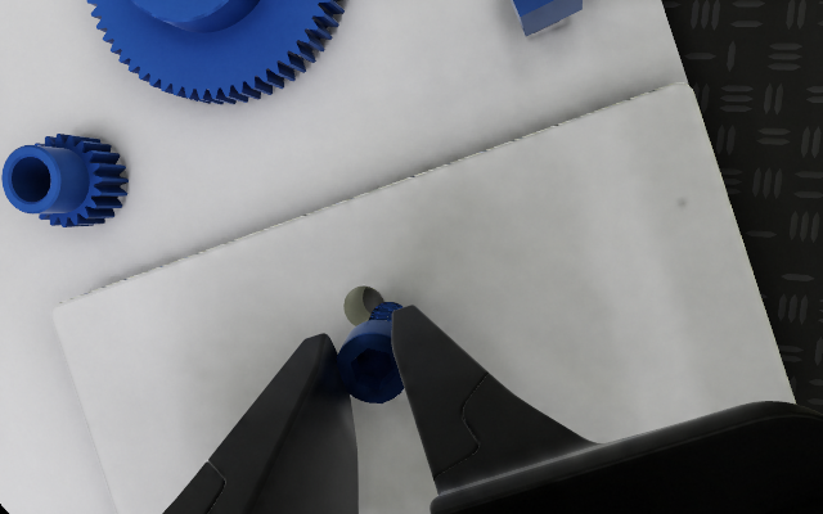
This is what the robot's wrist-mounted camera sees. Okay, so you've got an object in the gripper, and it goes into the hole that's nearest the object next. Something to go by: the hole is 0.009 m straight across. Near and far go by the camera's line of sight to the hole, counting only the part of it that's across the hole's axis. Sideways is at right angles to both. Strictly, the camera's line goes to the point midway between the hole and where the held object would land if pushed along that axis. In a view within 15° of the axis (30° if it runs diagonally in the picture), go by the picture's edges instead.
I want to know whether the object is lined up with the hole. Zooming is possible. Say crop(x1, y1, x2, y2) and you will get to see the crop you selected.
crop(290, 250, 480, 440)
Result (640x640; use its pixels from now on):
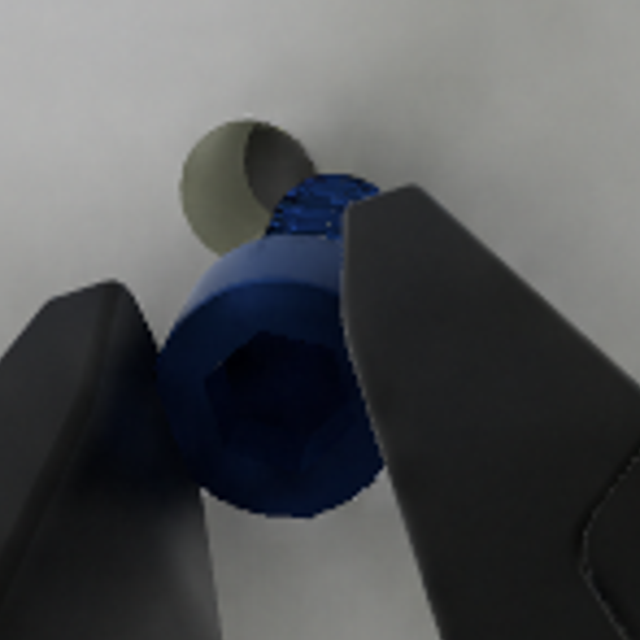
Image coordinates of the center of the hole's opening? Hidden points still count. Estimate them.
x=249, y=192
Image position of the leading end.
x=336, y=235
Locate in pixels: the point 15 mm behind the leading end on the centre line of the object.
x=308, y=316
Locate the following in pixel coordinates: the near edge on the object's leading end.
x=393, y=202
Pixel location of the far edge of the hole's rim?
x=190, y=226
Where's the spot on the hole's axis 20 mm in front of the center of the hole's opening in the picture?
x=144, y=246
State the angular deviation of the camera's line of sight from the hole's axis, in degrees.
18.7
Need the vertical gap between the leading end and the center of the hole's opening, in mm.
2.1
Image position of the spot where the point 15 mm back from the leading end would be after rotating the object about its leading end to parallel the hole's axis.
x=269, y=280
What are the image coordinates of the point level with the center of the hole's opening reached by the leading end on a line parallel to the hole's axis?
x=345, y=230
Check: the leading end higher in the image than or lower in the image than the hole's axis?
lower
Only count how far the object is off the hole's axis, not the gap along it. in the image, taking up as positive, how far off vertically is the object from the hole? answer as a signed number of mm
-5.1 mm
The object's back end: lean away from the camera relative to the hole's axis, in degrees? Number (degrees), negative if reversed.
-3.4
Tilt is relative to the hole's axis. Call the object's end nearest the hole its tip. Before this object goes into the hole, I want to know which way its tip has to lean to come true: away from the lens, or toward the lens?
Toward the lens
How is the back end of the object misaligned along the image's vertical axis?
Tilted down
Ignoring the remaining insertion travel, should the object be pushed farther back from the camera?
Yes.
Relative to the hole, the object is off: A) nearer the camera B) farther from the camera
A
